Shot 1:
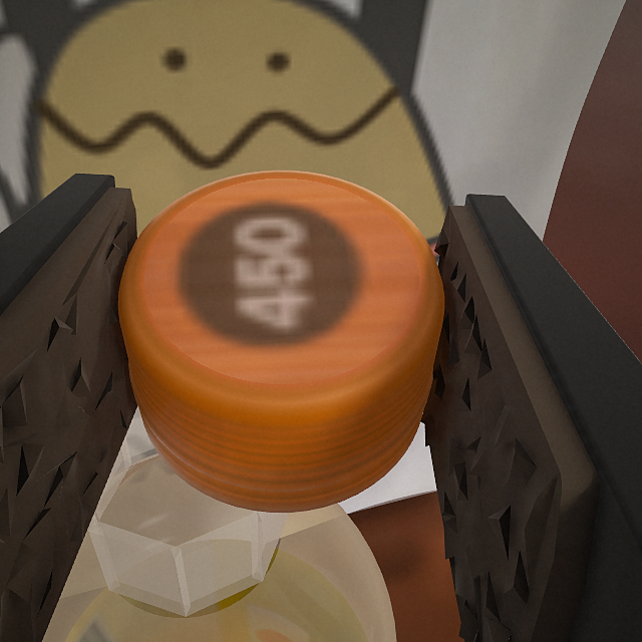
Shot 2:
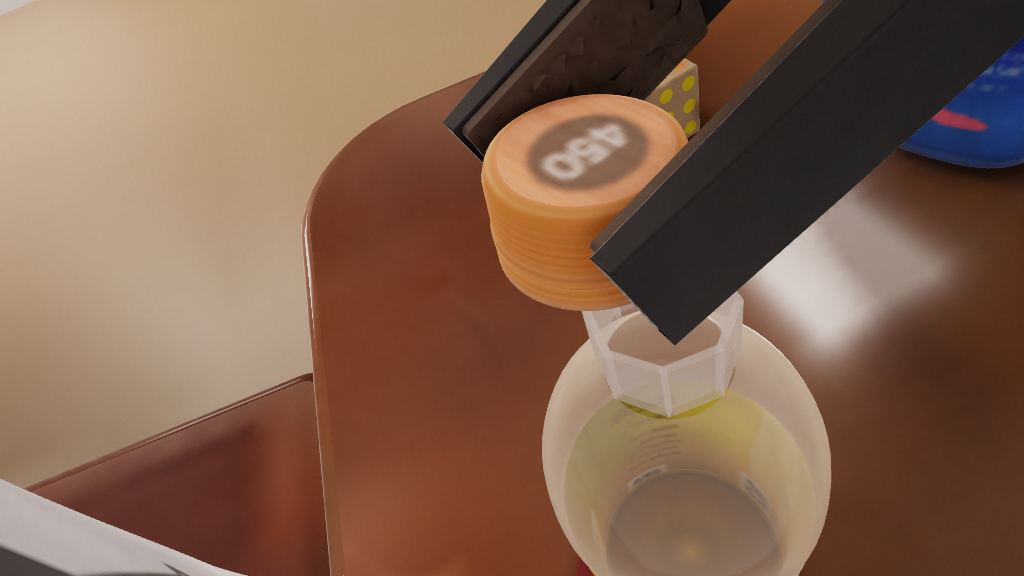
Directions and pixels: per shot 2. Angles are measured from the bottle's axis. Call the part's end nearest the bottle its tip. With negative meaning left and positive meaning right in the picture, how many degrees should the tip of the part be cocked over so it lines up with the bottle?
5°
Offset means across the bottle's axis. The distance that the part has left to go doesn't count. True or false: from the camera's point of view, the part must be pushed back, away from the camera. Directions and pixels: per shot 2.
False
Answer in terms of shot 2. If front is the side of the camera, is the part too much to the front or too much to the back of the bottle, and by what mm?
Too much to the back, 8.5 mm.
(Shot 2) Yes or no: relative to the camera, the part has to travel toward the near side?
Yes
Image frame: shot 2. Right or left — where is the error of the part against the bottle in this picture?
Left
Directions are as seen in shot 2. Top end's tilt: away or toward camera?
away
